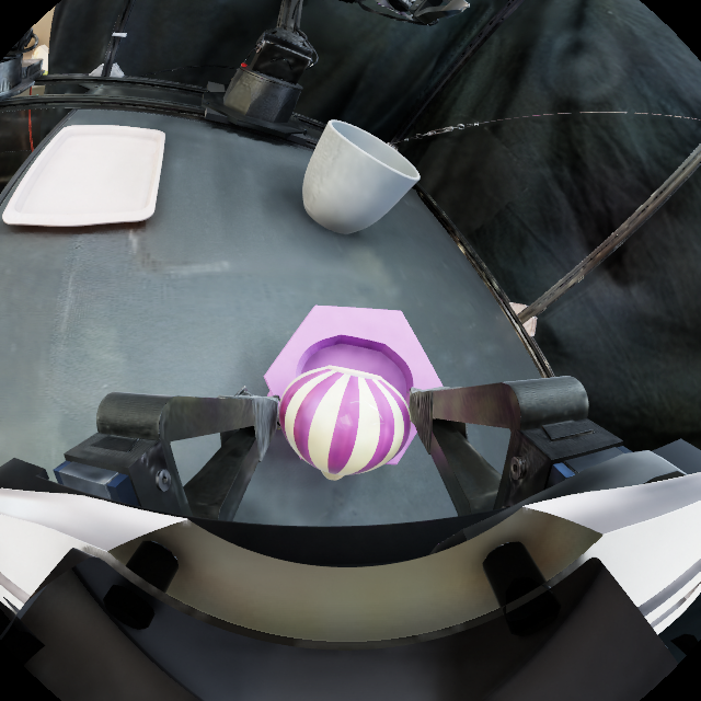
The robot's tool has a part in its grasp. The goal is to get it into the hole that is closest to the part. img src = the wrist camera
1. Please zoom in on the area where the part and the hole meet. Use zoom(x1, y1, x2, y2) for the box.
zoom(180, 250, 510, 580)
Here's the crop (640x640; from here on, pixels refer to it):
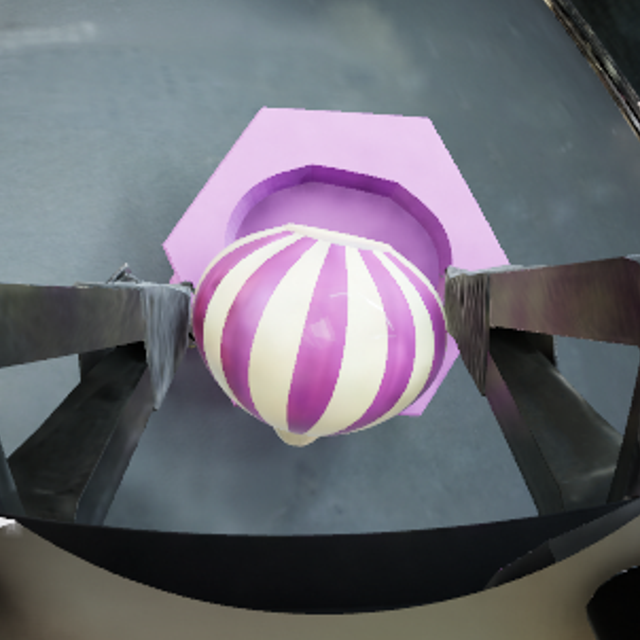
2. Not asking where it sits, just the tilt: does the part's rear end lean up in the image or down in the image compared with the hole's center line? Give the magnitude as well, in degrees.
Down, 17 deg
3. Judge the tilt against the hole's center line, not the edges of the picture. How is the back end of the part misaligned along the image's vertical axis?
Tilted down
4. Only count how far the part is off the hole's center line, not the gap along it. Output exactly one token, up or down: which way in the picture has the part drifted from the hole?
down
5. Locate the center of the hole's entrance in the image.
(338, 256)
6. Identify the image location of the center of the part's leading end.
(318, 326)
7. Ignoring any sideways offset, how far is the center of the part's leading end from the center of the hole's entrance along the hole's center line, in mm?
Hard to tell when looking along the axis: probably 8 to 25 mm. A look from the side would settle it.
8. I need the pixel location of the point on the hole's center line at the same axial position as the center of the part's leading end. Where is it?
(342, 243)
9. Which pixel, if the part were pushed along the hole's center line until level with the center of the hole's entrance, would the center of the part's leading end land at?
(318, 329)
